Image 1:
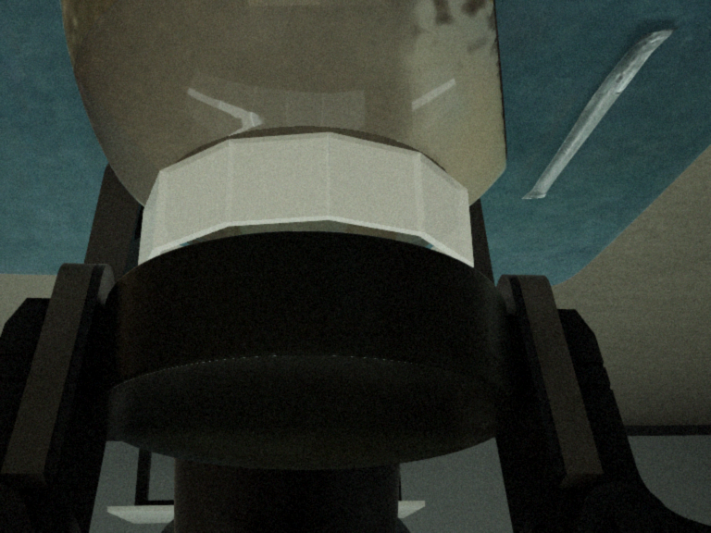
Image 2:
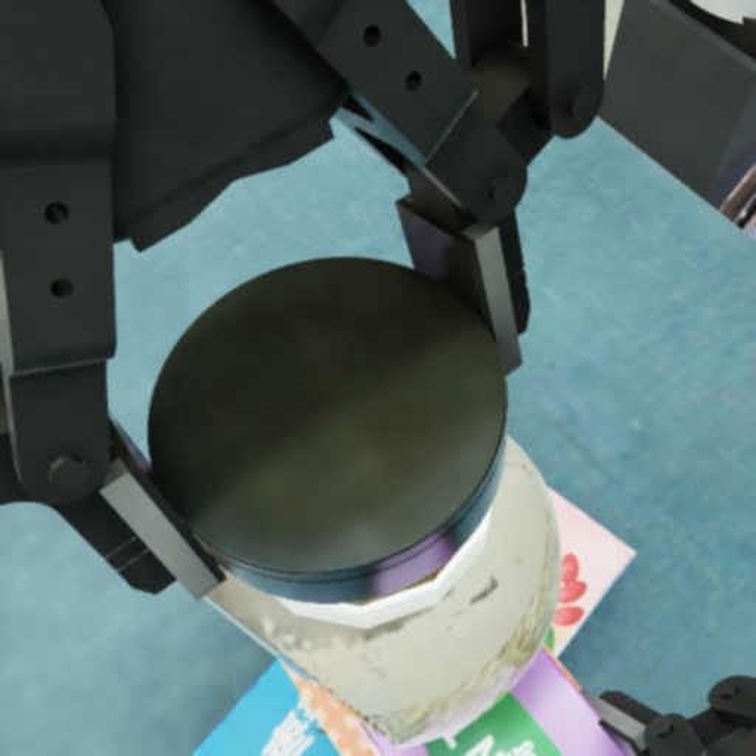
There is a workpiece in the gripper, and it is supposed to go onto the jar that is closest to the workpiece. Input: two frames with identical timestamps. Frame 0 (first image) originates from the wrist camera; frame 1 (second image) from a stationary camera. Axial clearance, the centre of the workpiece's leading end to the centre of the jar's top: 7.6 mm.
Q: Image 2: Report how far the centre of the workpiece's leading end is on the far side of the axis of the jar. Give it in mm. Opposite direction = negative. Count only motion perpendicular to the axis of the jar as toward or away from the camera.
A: +3.3
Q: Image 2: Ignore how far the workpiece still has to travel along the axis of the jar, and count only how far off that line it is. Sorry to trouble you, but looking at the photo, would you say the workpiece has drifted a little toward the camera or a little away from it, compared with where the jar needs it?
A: away
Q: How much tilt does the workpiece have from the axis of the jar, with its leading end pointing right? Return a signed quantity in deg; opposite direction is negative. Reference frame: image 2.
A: +3
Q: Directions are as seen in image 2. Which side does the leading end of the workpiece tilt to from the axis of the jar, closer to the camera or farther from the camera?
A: Closer
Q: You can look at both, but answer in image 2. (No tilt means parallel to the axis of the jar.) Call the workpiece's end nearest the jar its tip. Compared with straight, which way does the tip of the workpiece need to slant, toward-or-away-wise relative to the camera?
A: Away from the camera
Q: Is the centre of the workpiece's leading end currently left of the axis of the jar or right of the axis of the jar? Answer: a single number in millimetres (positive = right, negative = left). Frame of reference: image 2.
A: -1.6
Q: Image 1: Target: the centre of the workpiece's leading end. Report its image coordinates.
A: (308, 325)
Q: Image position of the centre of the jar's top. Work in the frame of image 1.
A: (308, 290)
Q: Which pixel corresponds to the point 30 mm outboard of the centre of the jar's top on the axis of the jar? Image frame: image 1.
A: (309, 466)
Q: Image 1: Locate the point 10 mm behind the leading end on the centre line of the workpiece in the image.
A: (307, 383)
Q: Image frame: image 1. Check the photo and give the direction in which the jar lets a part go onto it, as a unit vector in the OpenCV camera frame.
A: [-0.03, -0.92, 0.38]
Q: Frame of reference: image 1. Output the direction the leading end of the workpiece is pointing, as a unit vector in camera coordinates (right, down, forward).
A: [-0.02, -0.89, 0.45]
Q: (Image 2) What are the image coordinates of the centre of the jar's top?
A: (353, 466)
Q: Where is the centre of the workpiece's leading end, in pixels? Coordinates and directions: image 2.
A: (338, 438)
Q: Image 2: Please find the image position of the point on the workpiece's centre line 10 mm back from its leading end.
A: (330, 414)
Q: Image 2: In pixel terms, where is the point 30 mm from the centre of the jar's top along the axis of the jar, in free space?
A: (338, 398)
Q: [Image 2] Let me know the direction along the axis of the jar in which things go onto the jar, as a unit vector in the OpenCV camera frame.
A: [0.06, 0.48, 0.87]
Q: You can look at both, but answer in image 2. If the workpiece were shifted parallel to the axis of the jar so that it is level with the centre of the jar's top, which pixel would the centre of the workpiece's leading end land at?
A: (342, 454)
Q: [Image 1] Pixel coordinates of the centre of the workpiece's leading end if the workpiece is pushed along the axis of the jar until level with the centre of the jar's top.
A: (308, 283)
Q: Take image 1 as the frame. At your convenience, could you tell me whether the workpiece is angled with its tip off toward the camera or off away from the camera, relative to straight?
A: Away
